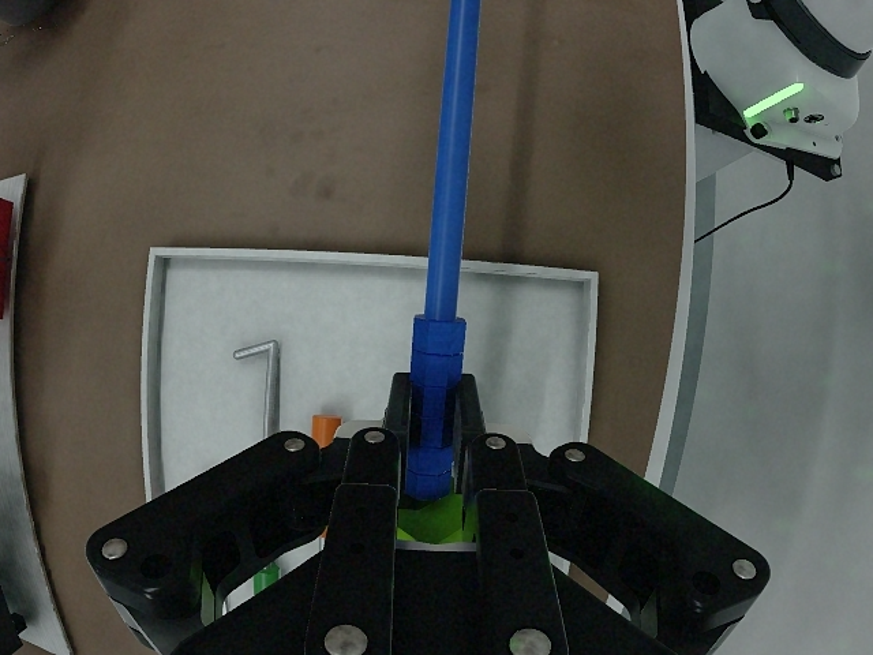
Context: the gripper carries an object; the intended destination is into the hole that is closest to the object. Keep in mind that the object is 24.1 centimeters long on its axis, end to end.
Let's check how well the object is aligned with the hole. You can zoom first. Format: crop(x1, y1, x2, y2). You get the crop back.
crop(340, 400, 530, 590)
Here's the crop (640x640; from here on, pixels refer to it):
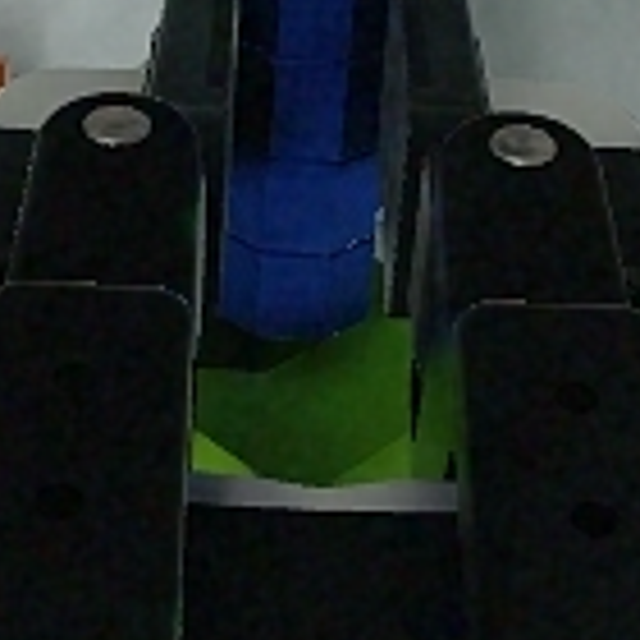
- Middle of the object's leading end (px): [288, 301]
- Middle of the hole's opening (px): [229, 315]
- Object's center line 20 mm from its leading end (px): [302, 126]
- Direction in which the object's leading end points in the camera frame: [-0.08, 0.98, 0.17]
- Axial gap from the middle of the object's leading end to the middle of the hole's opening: 1.3 mm
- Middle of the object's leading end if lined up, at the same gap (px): [229, 305]
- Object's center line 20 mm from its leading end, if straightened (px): [298, 132]
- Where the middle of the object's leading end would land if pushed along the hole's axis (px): [287, 311]
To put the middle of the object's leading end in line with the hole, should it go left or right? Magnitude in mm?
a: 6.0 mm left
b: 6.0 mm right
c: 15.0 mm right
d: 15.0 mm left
a
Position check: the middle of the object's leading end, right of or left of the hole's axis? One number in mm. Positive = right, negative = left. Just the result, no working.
6.0
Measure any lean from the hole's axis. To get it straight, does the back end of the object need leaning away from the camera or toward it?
Toward the camera
